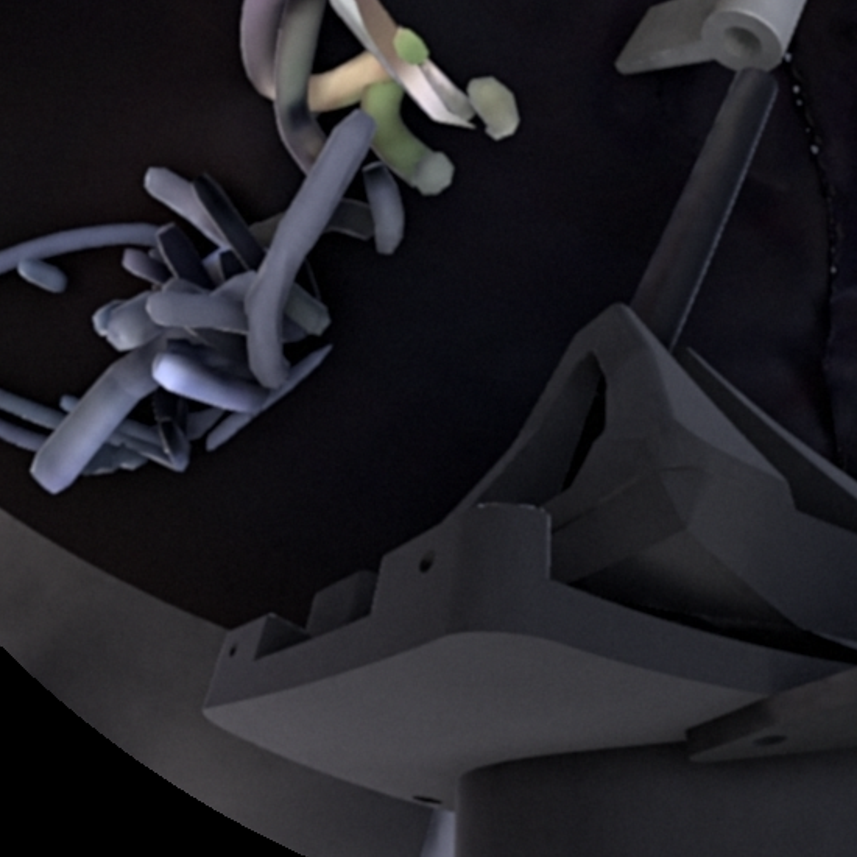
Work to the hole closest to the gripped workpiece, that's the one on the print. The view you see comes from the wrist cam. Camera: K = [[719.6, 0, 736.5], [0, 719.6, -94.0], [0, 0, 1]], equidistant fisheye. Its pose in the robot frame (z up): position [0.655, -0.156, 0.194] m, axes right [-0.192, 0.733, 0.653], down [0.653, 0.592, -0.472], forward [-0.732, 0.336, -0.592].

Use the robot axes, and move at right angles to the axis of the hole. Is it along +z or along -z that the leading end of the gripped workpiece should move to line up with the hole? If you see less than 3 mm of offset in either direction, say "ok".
-z

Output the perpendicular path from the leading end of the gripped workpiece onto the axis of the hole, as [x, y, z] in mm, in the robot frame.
[-1.4, -7.6, -4.3]

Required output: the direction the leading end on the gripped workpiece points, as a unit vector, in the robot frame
[-0.98, 0.18, -0.01]

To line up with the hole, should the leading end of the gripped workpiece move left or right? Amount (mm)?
left, 8.9 mm

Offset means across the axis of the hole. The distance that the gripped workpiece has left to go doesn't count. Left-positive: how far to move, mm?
8.9 mm

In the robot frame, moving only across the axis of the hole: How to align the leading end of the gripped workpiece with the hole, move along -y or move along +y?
-y

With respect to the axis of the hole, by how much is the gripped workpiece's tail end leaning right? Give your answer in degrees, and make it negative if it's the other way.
0

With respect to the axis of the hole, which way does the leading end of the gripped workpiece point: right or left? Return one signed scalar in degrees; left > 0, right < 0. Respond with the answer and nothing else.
0

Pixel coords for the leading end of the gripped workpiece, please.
(757, 82)

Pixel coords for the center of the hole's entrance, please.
(741, 43)

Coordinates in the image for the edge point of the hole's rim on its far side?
(735, 56)

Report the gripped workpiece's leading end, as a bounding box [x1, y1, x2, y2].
[736, 66, 777, 97]

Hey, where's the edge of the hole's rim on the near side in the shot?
(747, 29)

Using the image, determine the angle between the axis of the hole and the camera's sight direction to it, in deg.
48°

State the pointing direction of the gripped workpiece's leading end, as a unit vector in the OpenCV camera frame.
[0.31, -0.54, 0.78]

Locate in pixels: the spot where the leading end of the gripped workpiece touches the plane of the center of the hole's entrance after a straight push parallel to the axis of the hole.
(768, 54)
